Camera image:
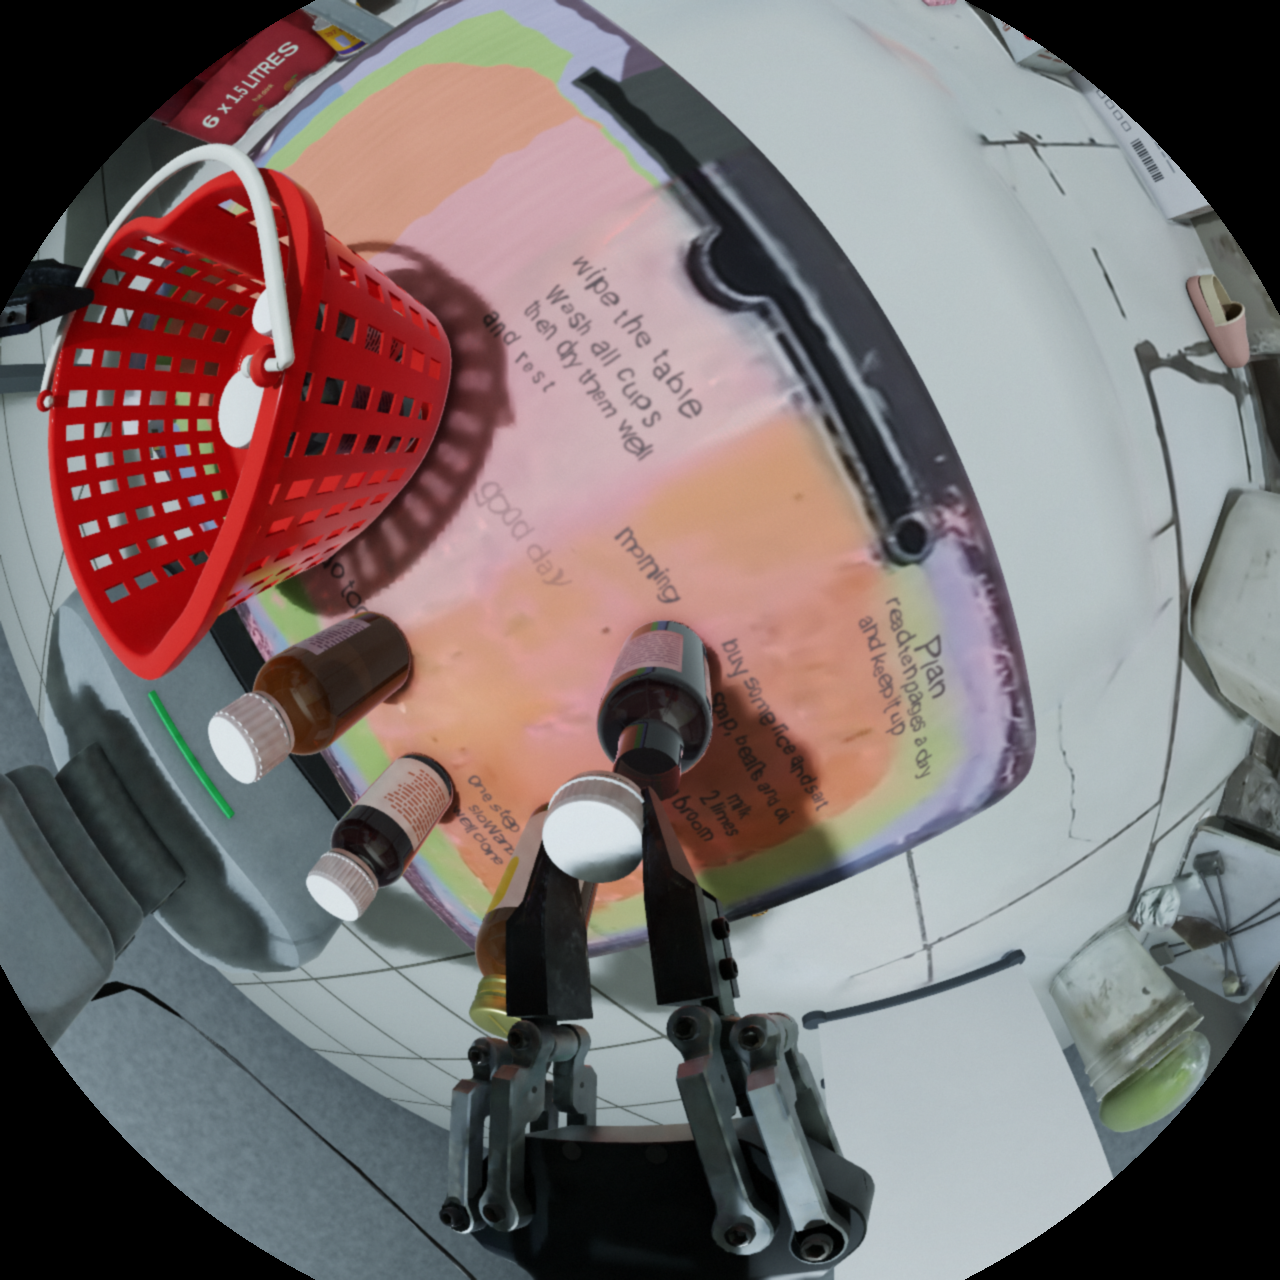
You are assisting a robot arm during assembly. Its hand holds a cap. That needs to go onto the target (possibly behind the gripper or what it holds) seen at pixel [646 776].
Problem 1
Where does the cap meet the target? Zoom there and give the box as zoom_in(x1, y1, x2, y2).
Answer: zoom_in(510, 690, 720, 900)
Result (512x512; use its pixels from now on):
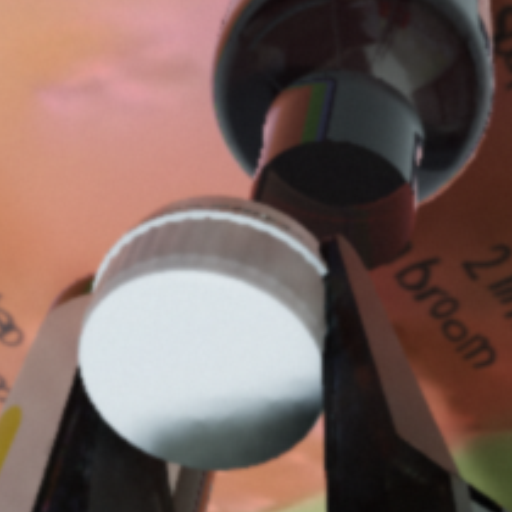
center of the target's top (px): (332, 210)
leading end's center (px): (226, 296)
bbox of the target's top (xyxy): [249, 140, 415, 276]
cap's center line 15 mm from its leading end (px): (202, 369)
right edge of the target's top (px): (414, 227)
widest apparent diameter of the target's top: 166 px
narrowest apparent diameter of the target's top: 135 px
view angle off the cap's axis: 33.5°
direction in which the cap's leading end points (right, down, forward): [0.10, -0.21, 0.97]
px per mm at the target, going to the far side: 6.6
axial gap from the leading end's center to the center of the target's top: 13.6 mm
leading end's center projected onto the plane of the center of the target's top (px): (243, 230)
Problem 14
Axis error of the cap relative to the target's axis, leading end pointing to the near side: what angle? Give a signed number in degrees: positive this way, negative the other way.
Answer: -6.5
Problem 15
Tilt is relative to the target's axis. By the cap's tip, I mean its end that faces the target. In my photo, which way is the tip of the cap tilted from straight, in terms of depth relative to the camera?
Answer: Away from the camera
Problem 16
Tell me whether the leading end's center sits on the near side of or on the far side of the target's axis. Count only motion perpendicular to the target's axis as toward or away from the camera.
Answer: far side
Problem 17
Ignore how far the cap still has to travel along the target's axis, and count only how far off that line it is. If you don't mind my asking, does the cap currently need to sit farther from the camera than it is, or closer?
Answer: closer
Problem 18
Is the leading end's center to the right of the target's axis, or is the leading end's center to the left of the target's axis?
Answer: left
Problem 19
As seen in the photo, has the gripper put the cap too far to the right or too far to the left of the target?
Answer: It has put it too far to the left.
